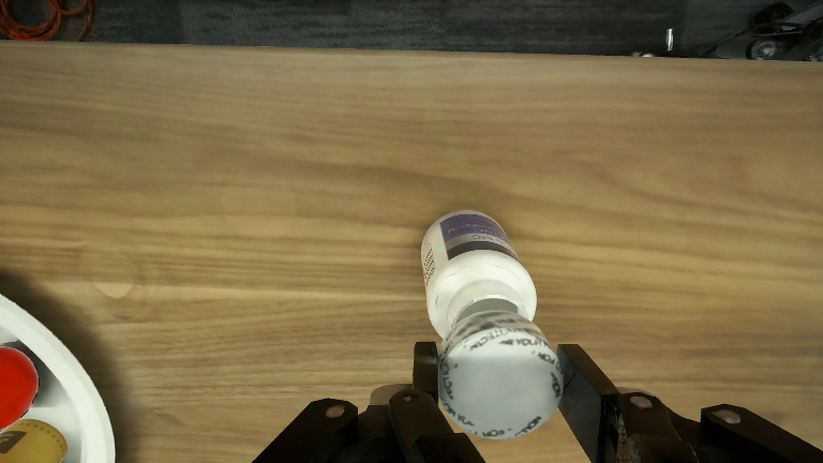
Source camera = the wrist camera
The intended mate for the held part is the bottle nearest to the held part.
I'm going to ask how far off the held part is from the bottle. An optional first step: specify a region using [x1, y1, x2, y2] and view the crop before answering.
[400, 260, 570, 430]
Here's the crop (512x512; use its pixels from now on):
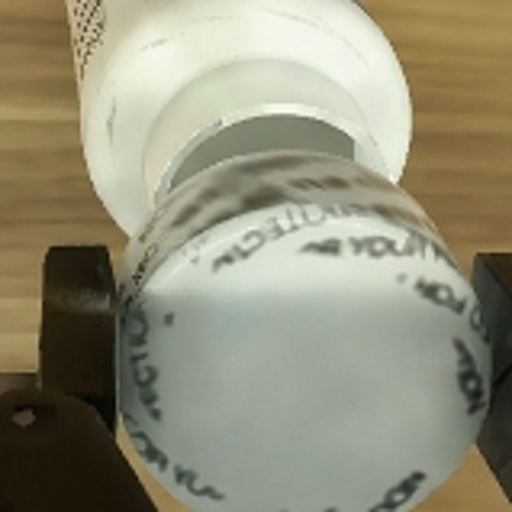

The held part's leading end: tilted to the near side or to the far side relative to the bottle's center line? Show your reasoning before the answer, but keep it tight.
If it were straight, the held part would be seen about 37° from end-on
It's seen about 30° from end-on
Its tail end leans 37 - 30 = 7° to the near side, so its leading end points to the far side
Answer: Far side

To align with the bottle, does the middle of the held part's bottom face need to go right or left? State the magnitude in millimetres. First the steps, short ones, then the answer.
Leading end at [281, 300], bottle at [274, 213]
Gap along the axis ≈ 16.9 mm
Pushed straight on, it lands at [257, 221]
Its miss has a component of 18.8 px left
Scale that way ≈ 7.92 px/mm
Offset = 18.8 / 7.92 = 2.4 mm
Answer: 2.4 mm right

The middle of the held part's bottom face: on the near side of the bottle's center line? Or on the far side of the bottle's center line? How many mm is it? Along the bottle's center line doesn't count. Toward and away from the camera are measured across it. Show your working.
Leading end at [281, 300], bottle at [274, 213]
Gap along the axis ≈ 16.9 mm
Pushed straight on, it lands at [257, 221]
Its miss has a component of 1.8 px to the far side
Scale that way ≈ 6.82 px/mm
Offset = 1.8 / 6.82 = 0.3 mm
Answer: 0.3 mm to the far side
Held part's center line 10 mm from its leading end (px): [296, 347]
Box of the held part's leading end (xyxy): [113, 145, 449, 447]
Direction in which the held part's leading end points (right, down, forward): [0.01, -0.25, 0.97]
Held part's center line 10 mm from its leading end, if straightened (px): [298, 355]
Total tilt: 6°
